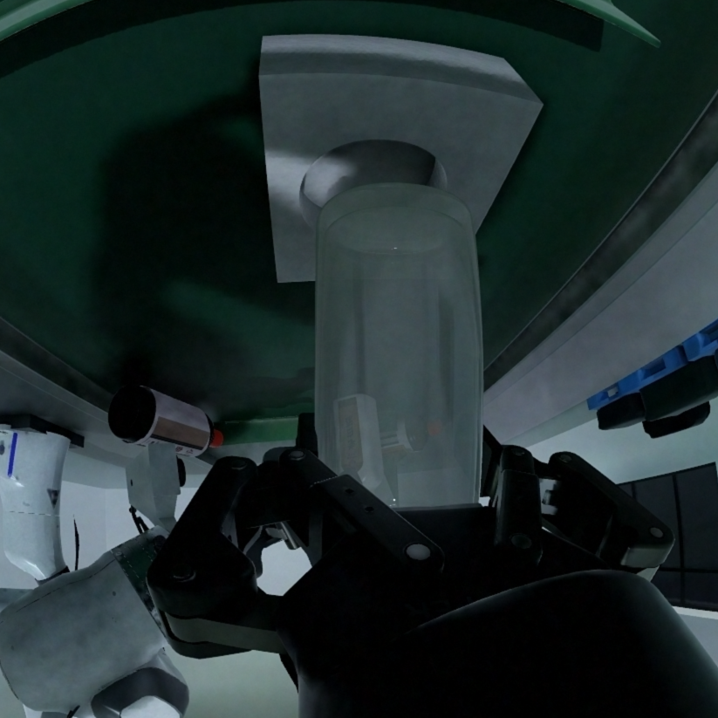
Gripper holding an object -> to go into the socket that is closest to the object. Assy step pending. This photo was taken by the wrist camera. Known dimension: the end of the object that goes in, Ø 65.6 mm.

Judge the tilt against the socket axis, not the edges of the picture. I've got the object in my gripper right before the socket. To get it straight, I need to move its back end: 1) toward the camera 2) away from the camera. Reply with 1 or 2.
1
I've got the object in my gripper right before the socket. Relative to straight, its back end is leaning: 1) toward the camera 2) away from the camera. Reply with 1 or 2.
2
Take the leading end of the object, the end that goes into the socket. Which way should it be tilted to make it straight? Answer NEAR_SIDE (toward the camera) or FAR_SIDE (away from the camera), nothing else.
FAR_SIDE
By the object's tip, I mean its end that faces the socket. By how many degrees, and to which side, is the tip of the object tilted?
9° to the right
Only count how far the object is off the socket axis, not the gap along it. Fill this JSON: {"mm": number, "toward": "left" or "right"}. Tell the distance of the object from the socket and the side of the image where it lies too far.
{"mm": 6.4, "toward": "right"}
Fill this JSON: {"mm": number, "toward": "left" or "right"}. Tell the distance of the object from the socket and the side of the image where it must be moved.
{"mm": 6.4, "toward": "left"}
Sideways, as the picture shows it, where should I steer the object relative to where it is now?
Further left
